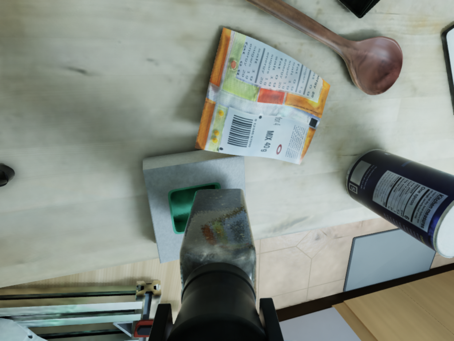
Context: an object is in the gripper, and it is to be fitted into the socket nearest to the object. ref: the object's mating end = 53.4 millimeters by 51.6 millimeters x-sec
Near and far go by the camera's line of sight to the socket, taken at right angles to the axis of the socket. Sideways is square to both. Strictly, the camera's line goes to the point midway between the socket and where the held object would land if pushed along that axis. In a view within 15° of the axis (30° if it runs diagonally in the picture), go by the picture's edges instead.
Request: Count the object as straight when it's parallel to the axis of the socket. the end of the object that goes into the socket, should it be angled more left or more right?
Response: left

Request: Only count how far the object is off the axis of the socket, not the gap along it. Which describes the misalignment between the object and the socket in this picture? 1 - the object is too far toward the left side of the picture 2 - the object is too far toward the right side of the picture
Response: 2

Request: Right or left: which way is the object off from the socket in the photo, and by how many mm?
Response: Right, 22.8 mm

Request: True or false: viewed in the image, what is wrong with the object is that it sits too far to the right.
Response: True

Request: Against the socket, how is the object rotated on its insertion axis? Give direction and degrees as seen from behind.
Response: Clockwise 2°

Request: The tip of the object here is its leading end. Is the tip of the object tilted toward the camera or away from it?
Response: away

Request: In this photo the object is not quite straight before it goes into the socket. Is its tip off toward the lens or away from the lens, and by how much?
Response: Away from the lens, 10°

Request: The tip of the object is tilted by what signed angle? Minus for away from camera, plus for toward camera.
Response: -10°
